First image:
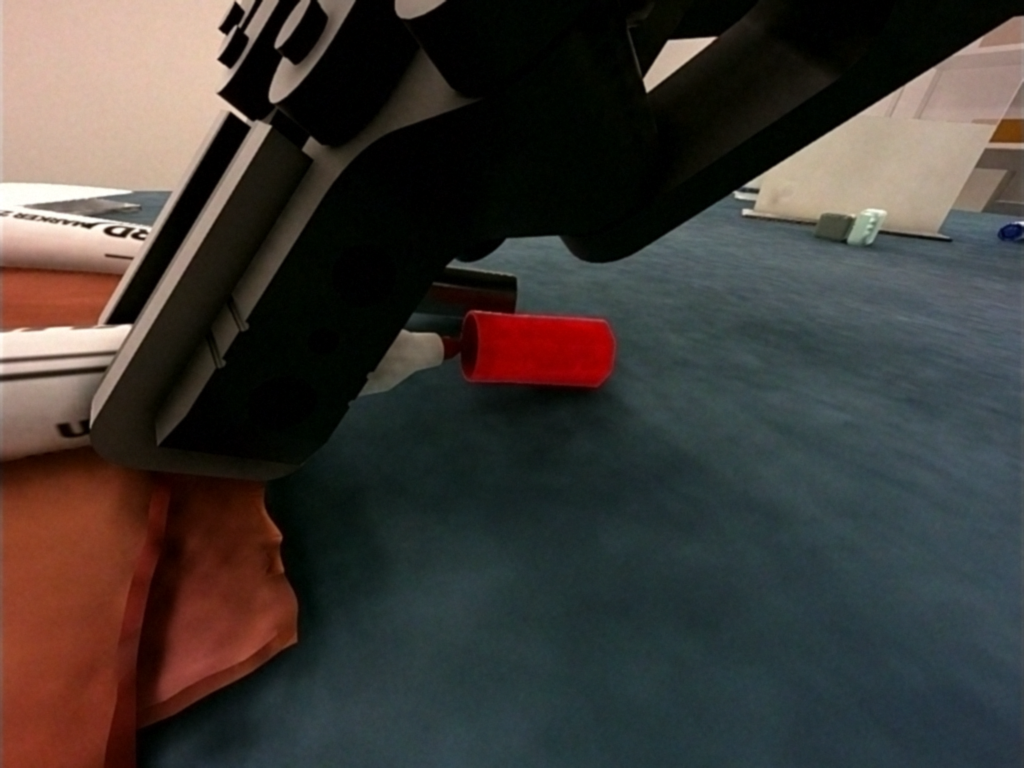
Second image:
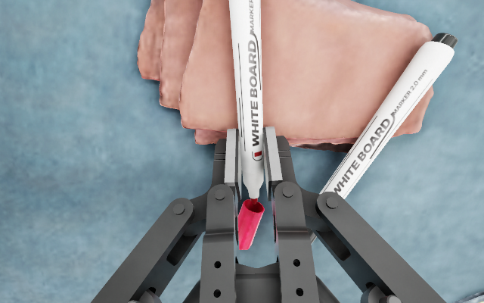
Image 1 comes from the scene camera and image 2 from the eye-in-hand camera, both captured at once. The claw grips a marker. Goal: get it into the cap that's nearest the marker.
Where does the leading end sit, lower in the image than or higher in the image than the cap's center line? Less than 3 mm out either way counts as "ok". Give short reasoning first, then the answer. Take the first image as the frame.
Leading end at [461, 346], cap at [468, 345]
Gap along the axis ≈ 1.7 mm
Pushed straight in, it lands at [468, 347]
Its miss has a component of 1.3 px down in the image
Scale that way ≈ 4.81 px/mm
Offset = 1.3 / 4.81 = 0.3 mm
Answer: ok

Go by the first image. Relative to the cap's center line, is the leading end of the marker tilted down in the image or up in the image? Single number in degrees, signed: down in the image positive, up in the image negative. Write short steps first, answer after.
Leading end at [461, 346]
50 mm back along its center line: [122, 382]
If it were straight, that would be at [151, 330]
The difference has a component of 47.3 px down in the image
At about 7.13 px/mm, that's 47.3 / 7.13 = 6.6 mm
Its tail end leans asin(6.6 / 50) = 8° that way, so its leading end points up in the image
Answer: -8

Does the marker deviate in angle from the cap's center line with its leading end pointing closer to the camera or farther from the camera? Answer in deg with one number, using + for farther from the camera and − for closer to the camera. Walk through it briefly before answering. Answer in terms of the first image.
If it were straight, the marker would be seen about 75° from end-on
It's seen about 57° from end-on
Its tail end leans 75 - 57 = 18° closer to the camera, so its leading end points farther from the camera
Answer: +18

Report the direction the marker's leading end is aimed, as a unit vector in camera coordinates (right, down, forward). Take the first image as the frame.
[0.75, -0.15, 0.64]

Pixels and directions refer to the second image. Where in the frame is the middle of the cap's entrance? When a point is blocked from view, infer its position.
[253, 206]

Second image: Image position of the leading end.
[254, 203]

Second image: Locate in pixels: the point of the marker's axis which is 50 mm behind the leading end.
[250, 130]

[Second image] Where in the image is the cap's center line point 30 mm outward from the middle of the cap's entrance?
[269, 166]

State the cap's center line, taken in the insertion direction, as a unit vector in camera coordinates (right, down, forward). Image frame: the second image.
[-0.29, 0.89, 0.36]

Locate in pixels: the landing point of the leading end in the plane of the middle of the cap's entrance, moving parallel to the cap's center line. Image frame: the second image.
[253, 205]

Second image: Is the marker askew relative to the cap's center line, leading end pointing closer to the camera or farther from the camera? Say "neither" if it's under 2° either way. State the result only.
Farther

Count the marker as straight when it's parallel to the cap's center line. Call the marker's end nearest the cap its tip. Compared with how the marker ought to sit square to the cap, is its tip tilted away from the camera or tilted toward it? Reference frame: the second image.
Away from the camera
